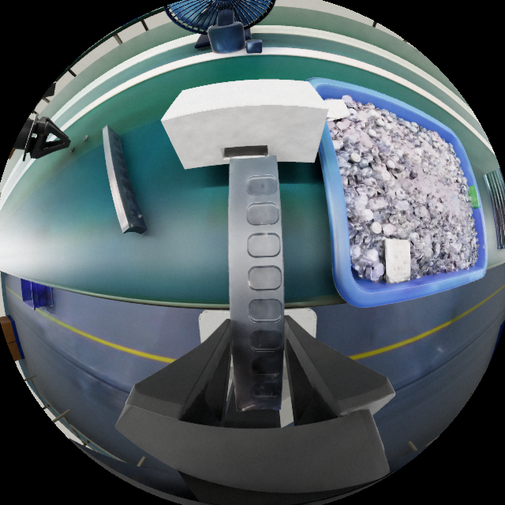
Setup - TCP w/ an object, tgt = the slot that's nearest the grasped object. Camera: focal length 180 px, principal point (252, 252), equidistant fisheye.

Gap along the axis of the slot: 6.8 mm
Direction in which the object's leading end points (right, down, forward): [-0.02, -0.99, 0.10]
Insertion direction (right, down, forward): [-0.01, -0.95, 0.32]
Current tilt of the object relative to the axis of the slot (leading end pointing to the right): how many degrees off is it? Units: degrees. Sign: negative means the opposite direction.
-1
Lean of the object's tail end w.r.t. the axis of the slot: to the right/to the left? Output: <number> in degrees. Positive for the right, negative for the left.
1
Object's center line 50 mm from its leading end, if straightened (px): (254, 217)
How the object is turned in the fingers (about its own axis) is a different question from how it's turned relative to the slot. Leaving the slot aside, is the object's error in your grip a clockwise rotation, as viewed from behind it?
No
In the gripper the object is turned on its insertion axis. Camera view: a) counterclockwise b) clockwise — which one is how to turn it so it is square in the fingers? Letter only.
b
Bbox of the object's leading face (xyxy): [229, 154, 276, 165]
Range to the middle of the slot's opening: 14.2 cm
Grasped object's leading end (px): (253, 159)
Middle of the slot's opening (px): (244, 152)
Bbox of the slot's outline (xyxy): [219, 145, 268, 159]
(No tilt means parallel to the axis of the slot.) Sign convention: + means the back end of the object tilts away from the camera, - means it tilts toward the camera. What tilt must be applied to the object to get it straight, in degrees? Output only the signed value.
-13
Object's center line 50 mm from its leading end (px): (255, 224)
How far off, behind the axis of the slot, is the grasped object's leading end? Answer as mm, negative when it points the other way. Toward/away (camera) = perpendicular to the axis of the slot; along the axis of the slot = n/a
1.8
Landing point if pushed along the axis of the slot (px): (253, 154)
